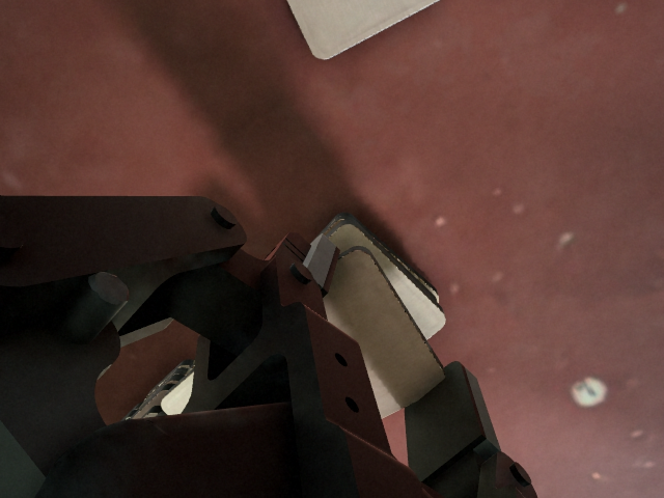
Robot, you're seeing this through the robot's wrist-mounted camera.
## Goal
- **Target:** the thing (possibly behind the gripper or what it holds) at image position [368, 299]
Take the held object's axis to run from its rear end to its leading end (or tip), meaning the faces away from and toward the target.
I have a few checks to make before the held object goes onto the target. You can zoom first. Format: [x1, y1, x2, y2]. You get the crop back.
[190, 70, 510, 390]
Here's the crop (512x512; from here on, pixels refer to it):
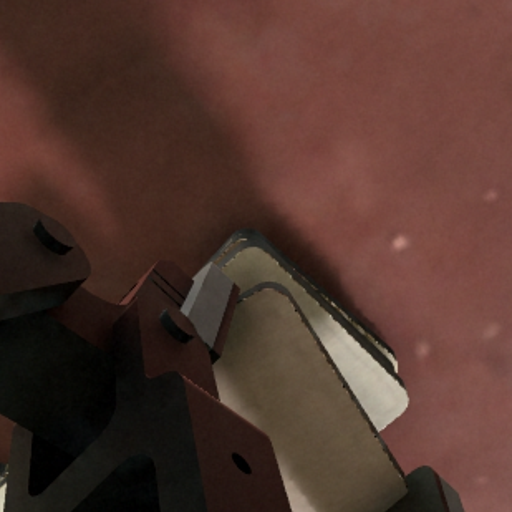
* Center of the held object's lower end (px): (279, 421)
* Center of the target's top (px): (285, 366)
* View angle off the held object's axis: 25 deg
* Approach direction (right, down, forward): [0.09, -0.32, 0.94]
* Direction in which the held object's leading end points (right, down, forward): [0.09, -0.27, 0.96]
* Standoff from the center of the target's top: 22.3 mm
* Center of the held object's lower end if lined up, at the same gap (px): (282, 417)
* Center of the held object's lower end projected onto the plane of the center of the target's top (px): (282, 370)
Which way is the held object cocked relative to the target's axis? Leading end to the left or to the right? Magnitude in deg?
0 deg
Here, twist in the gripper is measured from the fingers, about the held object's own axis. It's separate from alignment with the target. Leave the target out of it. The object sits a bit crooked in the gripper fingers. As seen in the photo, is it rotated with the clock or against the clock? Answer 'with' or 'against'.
with
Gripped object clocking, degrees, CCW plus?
-14°
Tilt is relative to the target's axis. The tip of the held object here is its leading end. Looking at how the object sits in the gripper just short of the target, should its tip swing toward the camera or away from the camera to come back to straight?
Its tip should swing 3° toward the camera.
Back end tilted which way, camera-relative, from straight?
Toward the camera.
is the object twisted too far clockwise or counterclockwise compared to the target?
clockwise
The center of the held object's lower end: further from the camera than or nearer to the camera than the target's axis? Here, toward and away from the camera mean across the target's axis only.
Further
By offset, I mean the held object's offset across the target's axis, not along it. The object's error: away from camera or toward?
Away from the camera.
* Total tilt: 3 deg
